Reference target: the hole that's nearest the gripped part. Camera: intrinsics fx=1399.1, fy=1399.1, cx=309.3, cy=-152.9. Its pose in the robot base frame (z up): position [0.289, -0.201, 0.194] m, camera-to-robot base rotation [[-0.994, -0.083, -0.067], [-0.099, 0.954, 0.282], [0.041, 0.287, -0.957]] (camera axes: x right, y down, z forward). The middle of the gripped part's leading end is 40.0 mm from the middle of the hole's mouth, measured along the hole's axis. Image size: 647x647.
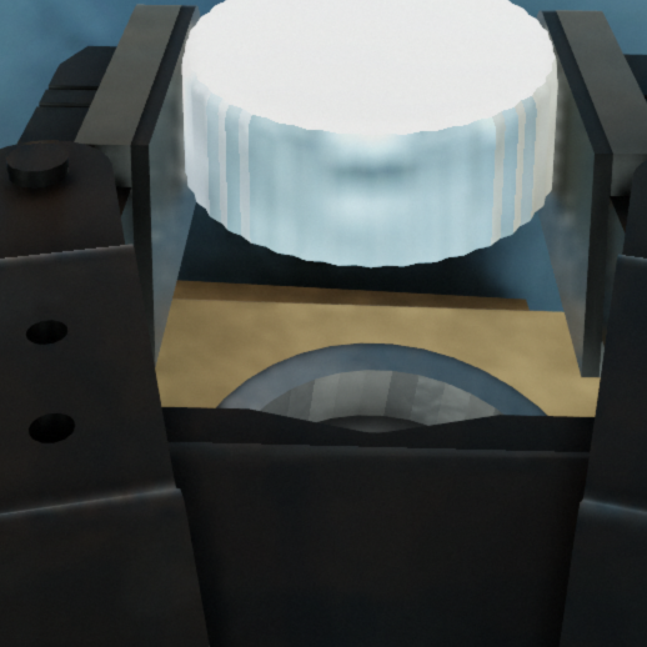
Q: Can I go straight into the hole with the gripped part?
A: Not yet. Swing the gripped part's rear end 8° right and 11° towards the camera, pivoting on its leading end. Shift the gripped part 0.0107 m right and 0.0136 m towards the camera. Then slide it straight in.
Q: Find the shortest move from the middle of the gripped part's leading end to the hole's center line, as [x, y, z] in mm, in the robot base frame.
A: [-7.6, 3.7, 15.1]
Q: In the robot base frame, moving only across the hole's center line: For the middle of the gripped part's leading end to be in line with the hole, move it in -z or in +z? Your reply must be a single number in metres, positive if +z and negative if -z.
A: 0.0151
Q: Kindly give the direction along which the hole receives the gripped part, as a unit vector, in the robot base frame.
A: [0.00, 0.97, -0.24]
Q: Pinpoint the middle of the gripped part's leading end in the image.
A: (368, 159)
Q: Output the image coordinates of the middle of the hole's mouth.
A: (397, 528)
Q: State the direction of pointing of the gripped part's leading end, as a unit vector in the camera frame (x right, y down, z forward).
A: [0.00, 0.95, 0.31]
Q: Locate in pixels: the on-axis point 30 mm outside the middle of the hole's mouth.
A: (438, 346)
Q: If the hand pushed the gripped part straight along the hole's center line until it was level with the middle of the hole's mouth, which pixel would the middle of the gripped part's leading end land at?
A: (326, 406)
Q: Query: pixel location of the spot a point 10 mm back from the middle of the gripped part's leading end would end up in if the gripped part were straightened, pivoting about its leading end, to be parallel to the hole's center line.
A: (380, 87)
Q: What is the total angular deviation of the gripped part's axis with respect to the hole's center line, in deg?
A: 14
